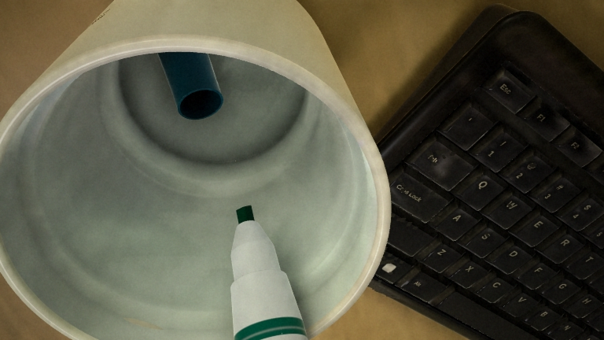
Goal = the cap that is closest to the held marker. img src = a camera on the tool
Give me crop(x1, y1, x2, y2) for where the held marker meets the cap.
crop(70, 60, 350, 340)
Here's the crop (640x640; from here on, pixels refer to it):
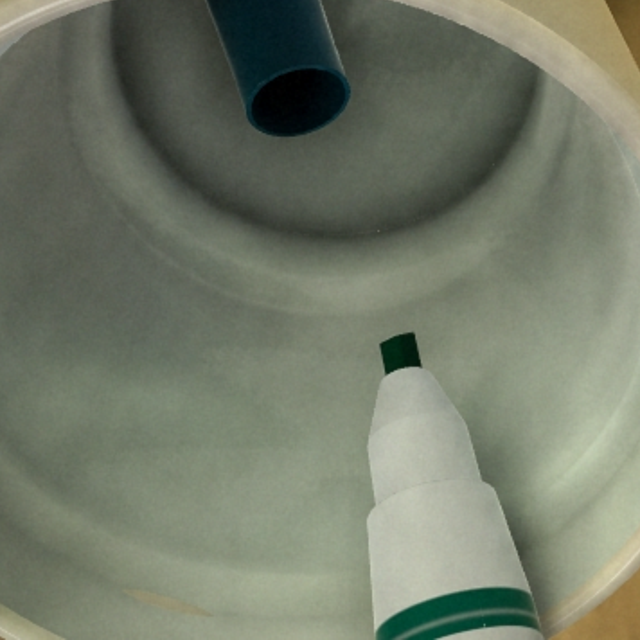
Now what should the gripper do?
Tilt the held marker's rear end 7° to the right and 4° away from the viewer, pivoting on its leading end. Shift the held marker 2.3 mm to the left and 6.7 mm toward the viewer. Then push it straight in.
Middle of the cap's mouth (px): [299, 102]
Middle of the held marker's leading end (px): [399, 331]
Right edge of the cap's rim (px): [344, 87]
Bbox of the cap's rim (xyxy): [251, 68, 345, 133]
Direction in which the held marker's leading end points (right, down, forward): [-0.23, -0.80, 0.55]
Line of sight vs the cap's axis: 51°
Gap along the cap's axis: 34.6 mm
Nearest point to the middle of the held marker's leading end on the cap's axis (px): [373, 313]
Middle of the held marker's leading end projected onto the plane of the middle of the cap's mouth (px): [325, 125]
